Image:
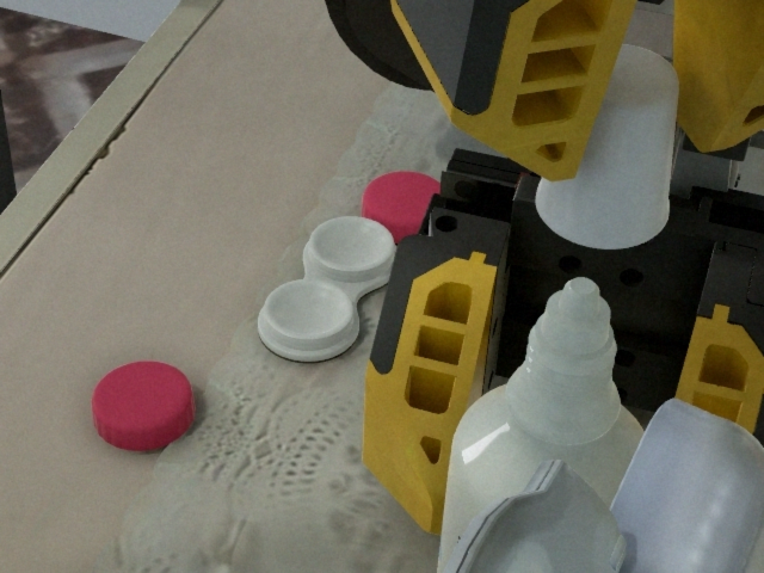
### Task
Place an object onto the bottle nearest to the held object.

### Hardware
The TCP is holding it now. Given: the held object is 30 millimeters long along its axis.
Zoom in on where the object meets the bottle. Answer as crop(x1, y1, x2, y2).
crop(454, 30, 764, 340)
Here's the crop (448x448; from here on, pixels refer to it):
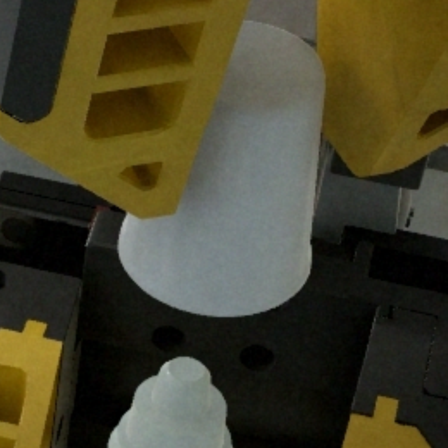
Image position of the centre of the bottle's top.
(186, 368)
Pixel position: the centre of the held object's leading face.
(213, 256)
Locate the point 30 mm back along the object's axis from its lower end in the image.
(242, 62)
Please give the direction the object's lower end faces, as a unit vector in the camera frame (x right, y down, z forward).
[-0.03, 0.74, 0.67]
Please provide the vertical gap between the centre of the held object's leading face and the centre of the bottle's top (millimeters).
22.1 mm
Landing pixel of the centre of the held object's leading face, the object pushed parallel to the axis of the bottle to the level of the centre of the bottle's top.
(193, 382)
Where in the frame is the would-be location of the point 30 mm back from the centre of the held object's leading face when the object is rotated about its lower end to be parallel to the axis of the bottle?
(244, 62)
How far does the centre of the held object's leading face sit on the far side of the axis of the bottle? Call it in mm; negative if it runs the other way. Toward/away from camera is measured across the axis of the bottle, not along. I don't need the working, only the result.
-2.6
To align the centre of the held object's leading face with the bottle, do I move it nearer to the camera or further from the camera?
Further
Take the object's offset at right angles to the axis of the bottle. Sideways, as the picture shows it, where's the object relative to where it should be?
Too far right
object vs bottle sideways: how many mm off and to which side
1.3 mm, right
